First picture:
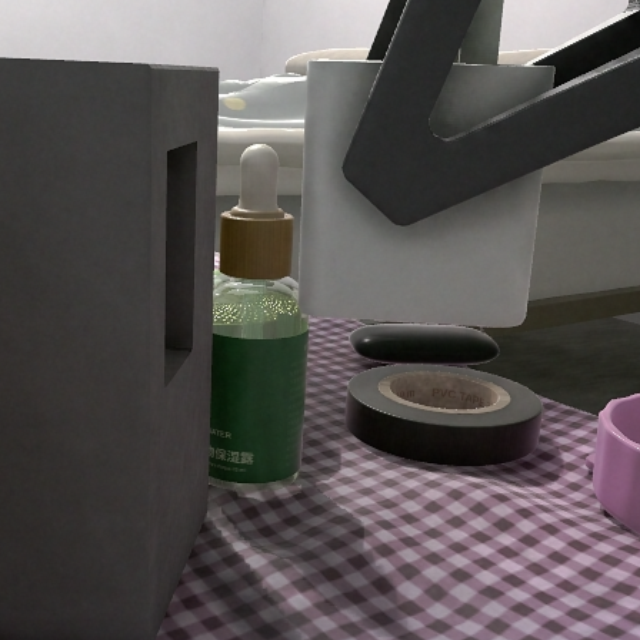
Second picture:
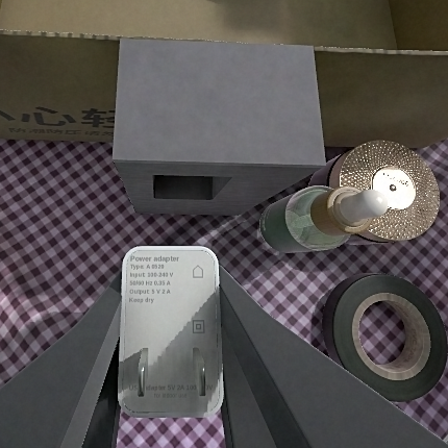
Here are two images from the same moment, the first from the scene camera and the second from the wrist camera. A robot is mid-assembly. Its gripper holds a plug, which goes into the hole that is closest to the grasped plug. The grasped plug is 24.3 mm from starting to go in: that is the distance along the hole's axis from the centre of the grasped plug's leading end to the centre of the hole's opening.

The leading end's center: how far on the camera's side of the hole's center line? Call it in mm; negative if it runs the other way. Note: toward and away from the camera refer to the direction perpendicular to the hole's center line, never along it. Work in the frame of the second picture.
17.7
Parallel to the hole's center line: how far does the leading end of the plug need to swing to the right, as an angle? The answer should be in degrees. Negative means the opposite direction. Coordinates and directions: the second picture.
1
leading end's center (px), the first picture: (304, 184)
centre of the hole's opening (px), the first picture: (181, 261)
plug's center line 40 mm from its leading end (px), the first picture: (529, 193)
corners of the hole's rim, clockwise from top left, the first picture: (166, 151), (197, 140), (192, 349), (164, 390)
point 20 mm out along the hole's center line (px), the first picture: (281, 267)
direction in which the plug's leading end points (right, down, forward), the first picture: [-0.99, -0.06, 0.10]
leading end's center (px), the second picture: (169, 249)
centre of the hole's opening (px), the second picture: (187, 189)
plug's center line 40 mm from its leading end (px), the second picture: (169, 385)
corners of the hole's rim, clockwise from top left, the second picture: (152, 174), (232, 176), (212, 200), (153, 198)
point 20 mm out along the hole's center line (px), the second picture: (186, 240)
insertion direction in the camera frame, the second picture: [0.02, -0.96, 0.26]
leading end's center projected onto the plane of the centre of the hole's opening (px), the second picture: (170, 178)
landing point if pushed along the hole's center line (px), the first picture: (174, 177)
